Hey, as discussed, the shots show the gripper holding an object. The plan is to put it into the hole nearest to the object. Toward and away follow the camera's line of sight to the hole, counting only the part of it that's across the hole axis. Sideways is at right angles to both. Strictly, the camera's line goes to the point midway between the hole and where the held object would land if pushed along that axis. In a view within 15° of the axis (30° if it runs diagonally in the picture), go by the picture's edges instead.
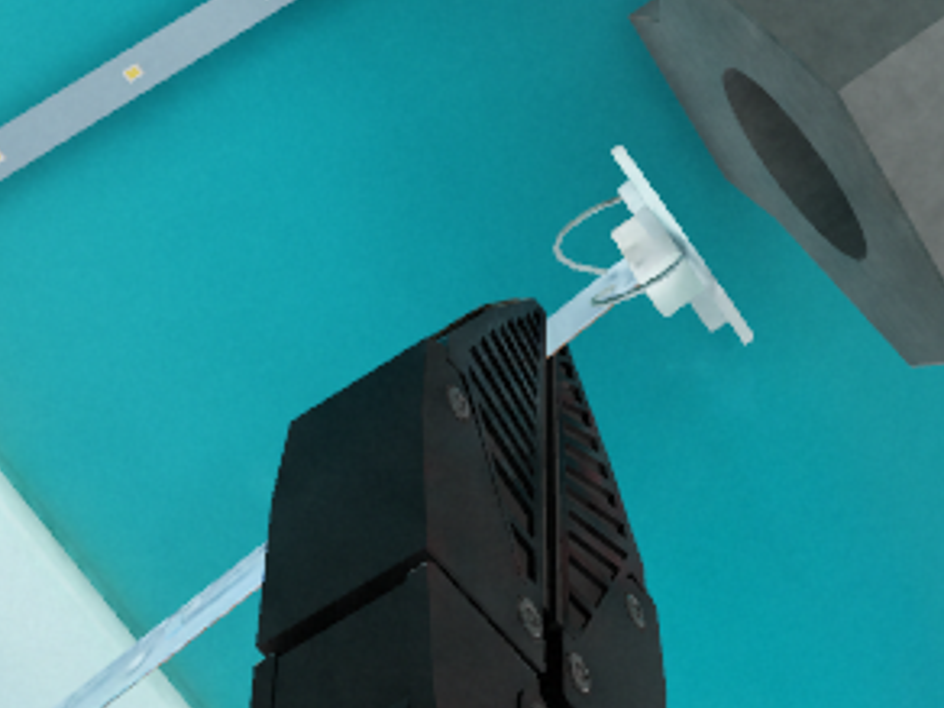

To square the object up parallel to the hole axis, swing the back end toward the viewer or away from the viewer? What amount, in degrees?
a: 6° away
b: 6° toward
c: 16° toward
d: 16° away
b
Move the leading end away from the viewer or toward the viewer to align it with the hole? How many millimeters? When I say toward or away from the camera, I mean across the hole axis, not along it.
Can't tell exactly from this view: probably between 7.0 mm toward and 5.0 mm away. A closer look or another angle would help.
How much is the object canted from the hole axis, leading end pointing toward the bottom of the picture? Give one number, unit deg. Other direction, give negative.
-1
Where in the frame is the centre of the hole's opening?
(790, 163)
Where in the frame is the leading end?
(685, 238)
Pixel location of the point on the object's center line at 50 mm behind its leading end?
(462, 401)
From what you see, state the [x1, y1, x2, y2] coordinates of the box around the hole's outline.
[722, 67, 867, 260]
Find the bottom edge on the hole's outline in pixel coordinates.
(861, 260)
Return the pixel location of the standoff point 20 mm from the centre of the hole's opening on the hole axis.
(706, 223)
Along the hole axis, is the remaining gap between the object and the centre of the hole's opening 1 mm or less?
No
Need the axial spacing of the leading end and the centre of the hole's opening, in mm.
25.1 mm
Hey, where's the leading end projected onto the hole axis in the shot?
(684, 238)
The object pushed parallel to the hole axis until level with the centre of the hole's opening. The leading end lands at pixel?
(793, 161)
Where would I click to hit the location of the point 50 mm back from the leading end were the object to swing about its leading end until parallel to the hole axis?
(455, 401)
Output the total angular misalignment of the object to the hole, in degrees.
6°
